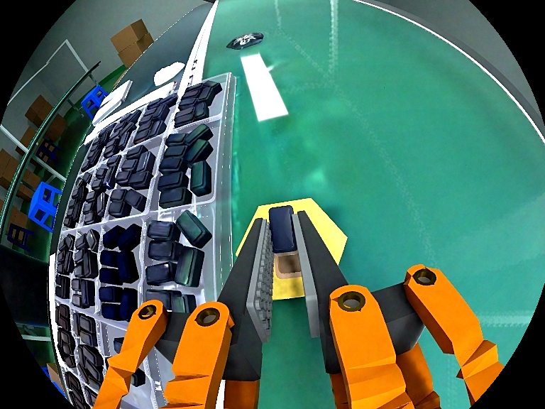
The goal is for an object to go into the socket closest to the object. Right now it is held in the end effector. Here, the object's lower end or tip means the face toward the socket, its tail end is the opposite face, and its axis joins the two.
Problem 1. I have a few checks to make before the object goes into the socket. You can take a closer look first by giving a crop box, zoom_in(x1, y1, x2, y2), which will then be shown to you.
zoom_in(240, 170, 360, 290)
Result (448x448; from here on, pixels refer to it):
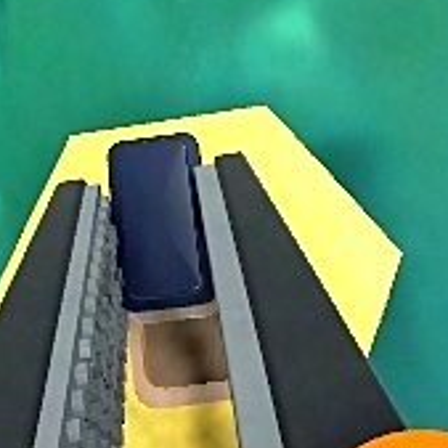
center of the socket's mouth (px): [191, 288]
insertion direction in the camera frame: [0.14, 0.41, 0.90]
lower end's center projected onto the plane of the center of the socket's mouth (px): [168, 240]
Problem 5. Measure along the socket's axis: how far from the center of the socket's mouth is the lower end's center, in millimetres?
Can't tell exactly from nearly end-on: about 0 to 10 mm. A look from the side would settle it.
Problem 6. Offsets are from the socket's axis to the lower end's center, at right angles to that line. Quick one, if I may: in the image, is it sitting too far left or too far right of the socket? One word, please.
left
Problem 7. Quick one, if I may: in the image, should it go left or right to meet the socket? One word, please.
right
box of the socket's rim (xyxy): [125, 190, 262, 390]
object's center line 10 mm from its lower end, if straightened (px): [161, 220]
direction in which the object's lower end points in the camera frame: [0.16, 0.40, 0.90]
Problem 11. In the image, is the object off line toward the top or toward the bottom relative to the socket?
Toward the top
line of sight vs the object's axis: 16°
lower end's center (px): [167, 238]
